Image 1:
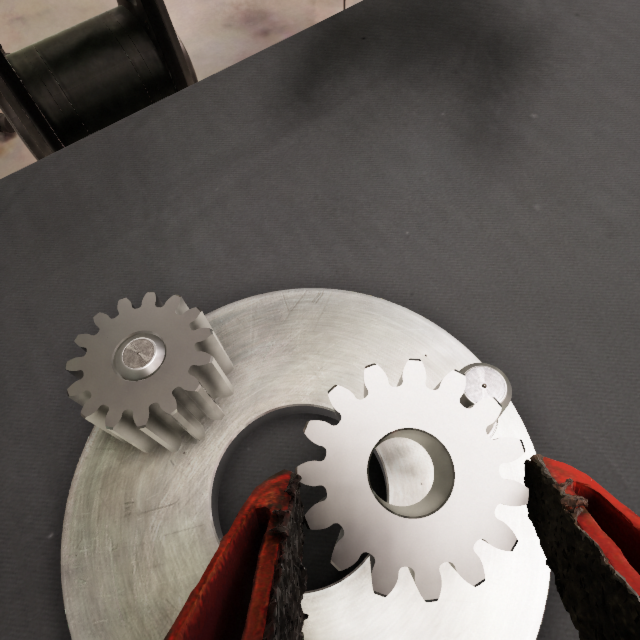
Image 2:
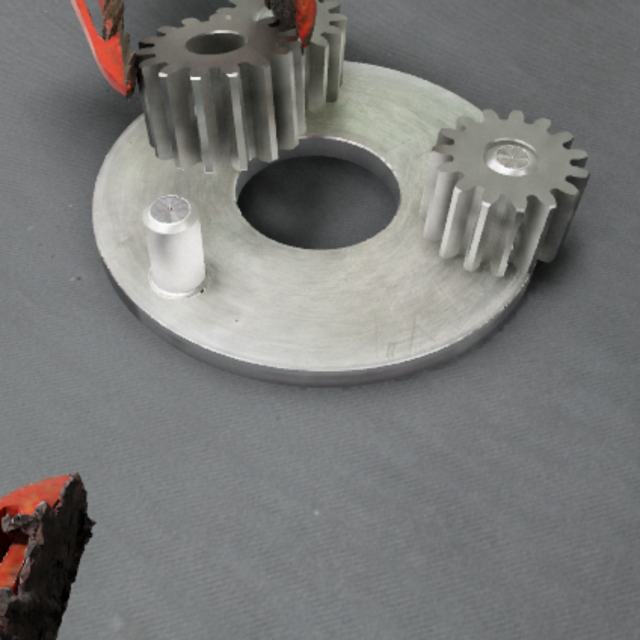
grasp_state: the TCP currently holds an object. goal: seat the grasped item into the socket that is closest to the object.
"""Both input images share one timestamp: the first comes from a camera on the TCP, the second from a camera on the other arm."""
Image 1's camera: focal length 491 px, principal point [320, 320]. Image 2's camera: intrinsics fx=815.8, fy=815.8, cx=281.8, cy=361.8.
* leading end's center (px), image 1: [400, 471]
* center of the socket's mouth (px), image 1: [298, 490]
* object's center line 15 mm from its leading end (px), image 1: [405, 471]
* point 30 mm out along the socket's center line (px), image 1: [282, 466]
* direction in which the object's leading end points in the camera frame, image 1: [0.08, 0.29, 0.95]
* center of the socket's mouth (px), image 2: [317, 189]
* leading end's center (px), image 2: [227, 134]
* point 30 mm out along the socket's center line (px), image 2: [321, 106]
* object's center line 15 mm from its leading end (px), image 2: [221, 81]
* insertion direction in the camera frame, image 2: [-0.01, 0.59, 0.80]
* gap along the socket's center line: 27 mm
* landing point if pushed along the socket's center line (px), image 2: [232, 209]
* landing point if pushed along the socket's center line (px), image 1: [395, 492]

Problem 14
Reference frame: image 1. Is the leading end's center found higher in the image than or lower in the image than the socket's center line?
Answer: lower

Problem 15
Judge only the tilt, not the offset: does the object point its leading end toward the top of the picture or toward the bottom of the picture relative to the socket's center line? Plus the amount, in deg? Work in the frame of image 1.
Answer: 12° up

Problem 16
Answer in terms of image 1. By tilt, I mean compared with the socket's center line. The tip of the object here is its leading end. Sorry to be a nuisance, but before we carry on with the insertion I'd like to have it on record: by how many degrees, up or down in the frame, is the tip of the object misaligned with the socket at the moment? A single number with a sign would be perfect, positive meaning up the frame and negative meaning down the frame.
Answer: +12°
